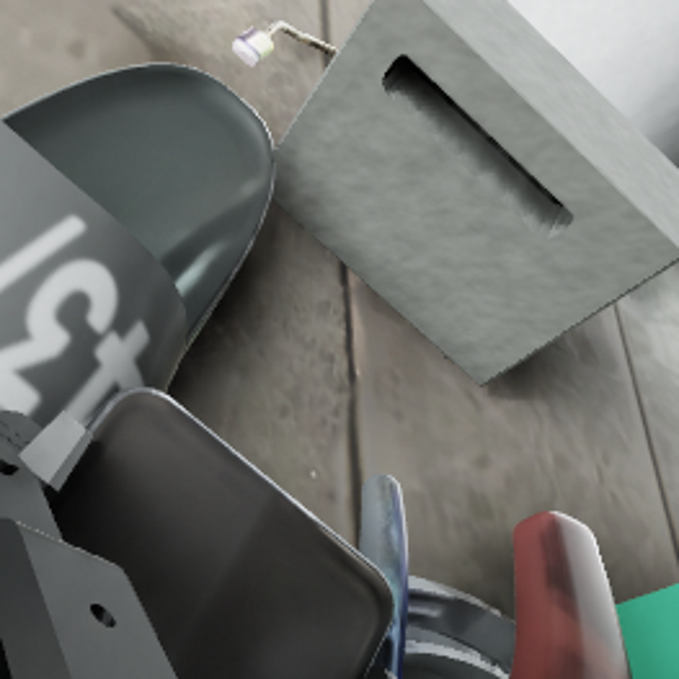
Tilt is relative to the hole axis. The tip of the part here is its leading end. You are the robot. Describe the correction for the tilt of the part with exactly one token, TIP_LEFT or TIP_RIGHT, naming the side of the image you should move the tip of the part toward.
TIP_LEFT

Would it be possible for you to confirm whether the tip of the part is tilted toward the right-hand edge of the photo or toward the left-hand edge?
It is tilted toward the right-hand edge.

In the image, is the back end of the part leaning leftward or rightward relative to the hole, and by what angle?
Leftward, 2°

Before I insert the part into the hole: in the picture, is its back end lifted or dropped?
Dropped

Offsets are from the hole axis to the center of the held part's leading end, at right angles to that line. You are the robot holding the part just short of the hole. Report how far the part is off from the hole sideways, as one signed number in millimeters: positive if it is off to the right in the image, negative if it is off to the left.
+3.0 mm

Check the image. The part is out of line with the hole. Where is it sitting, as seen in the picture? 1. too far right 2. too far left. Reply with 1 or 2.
1

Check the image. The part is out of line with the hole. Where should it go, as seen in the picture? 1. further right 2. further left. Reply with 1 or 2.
2

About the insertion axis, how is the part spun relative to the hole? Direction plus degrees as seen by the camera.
CW 4°

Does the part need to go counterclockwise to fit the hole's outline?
Yes

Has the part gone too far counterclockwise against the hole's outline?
No
